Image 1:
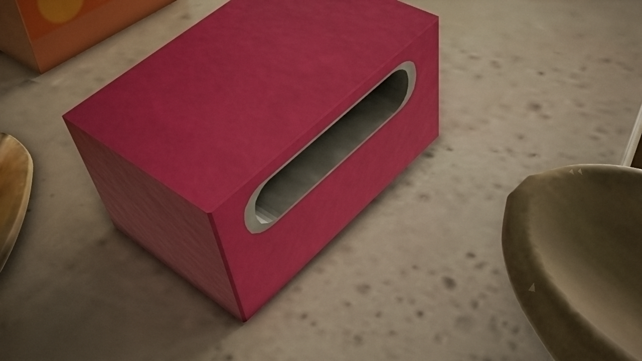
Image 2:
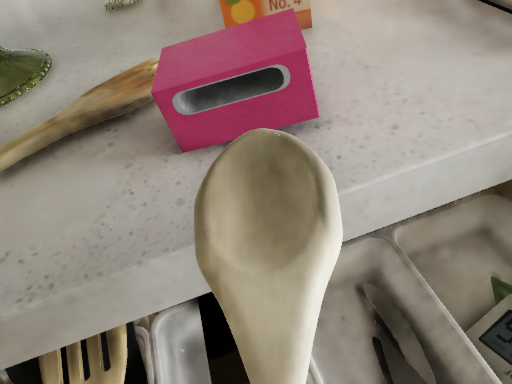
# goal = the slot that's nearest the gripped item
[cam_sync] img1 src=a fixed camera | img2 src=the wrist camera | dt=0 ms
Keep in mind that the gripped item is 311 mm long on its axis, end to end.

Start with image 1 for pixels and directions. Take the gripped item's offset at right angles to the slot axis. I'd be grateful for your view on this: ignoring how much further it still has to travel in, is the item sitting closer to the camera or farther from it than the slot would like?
farther
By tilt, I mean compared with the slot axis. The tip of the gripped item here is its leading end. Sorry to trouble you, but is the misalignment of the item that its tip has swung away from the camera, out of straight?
No
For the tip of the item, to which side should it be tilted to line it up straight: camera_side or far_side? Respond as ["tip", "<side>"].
["tip", "far_side"]
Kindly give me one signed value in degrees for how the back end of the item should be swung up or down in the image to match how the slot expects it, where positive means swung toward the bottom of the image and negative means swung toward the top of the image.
-9°
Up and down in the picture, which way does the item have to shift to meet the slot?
Down
